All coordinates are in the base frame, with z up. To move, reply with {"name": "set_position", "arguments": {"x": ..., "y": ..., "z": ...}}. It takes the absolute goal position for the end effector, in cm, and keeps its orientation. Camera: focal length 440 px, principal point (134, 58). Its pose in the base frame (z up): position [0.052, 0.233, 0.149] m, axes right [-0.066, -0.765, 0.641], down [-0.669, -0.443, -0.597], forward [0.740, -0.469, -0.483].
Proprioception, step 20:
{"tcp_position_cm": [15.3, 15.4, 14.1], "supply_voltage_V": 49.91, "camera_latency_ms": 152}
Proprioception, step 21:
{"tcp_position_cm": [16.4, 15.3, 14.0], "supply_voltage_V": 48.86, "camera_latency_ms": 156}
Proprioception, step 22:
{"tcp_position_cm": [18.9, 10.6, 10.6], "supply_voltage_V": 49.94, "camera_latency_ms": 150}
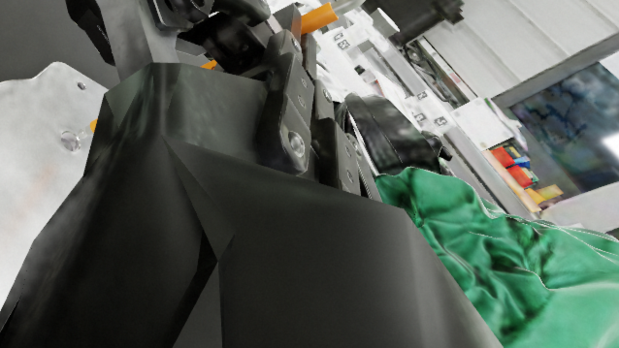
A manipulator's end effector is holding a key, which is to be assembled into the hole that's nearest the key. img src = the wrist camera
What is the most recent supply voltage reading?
49.94 V
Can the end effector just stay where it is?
{"name": "set_position", "arguments": {"x": 18.9, "y": 10.6, "z": 10.6}}
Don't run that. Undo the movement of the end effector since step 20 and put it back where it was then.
{"name": "set_position", "arguments": {"x": 15.3, "y": 15.4, "z": 14.1}}
